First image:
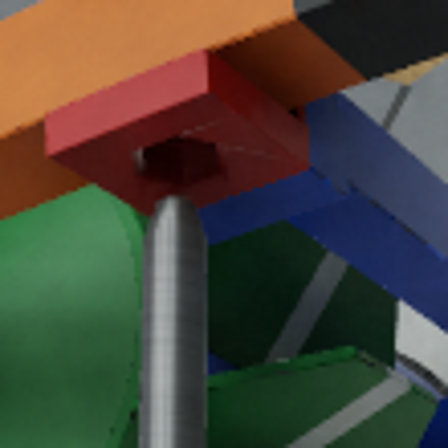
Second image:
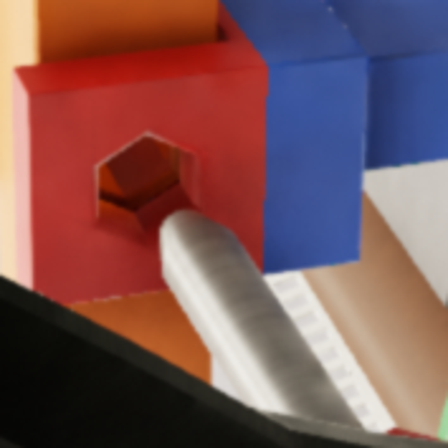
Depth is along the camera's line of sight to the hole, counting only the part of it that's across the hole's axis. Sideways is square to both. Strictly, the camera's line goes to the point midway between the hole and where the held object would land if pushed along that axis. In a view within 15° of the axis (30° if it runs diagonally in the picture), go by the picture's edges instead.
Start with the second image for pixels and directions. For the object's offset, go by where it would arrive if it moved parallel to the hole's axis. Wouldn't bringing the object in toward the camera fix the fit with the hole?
Yes

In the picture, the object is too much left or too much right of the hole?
Too much right

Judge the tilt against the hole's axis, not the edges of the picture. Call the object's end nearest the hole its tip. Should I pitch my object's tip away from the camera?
Yes.

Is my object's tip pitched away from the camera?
No.

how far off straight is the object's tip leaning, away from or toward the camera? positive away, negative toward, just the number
-10°
